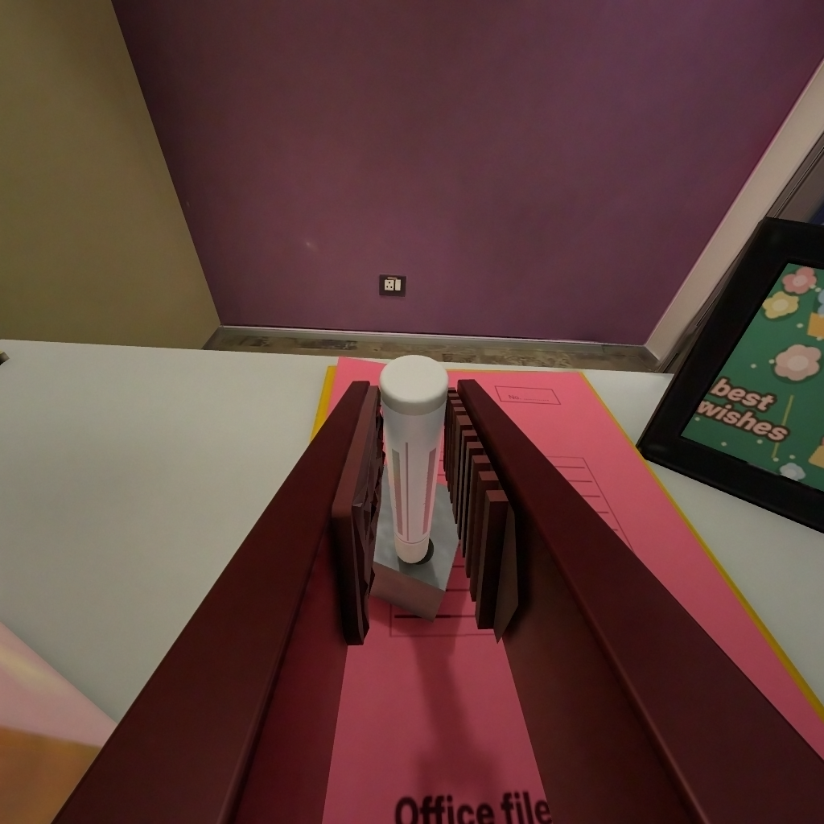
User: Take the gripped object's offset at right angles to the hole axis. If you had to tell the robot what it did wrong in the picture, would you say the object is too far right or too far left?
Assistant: I'd say it's too far left.
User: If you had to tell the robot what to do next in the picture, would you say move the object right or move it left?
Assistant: I'd say move it right.
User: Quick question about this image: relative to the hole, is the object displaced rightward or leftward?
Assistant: It's displaced leftward.
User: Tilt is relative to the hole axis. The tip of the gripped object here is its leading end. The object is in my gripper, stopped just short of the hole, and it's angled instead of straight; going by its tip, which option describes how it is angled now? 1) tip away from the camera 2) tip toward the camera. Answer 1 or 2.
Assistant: 1
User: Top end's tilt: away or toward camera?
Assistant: toward
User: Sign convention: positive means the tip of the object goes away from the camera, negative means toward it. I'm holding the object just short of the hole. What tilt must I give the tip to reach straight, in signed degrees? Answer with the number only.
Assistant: -8.3
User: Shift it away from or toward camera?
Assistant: Away
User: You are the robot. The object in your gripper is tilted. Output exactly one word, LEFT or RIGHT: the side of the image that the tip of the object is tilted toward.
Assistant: RIGHT
